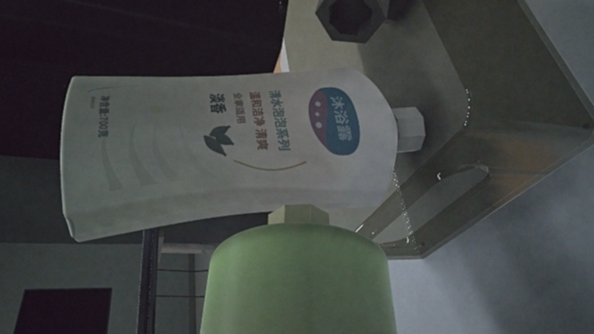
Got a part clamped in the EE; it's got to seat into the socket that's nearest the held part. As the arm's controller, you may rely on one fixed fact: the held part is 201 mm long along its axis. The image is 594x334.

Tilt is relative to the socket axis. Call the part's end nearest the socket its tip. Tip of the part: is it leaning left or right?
Left.
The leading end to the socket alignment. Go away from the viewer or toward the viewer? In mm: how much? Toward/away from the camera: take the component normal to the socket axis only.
Toward, 7.6 mm
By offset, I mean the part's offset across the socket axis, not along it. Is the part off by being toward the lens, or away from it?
Away from the lens, 7.6 mm.
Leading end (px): [299, 220]
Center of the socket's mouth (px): [349, 16]
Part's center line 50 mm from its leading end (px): [298, 326]
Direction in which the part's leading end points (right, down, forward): [0.01, -0.79, 0.61]
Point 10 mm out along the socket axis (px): [347, 24]
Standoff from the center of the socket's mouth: 160.9 mm
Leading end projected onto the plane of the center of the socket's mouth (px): [348, 25]
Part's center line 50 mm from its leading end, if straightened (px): [273, 323]
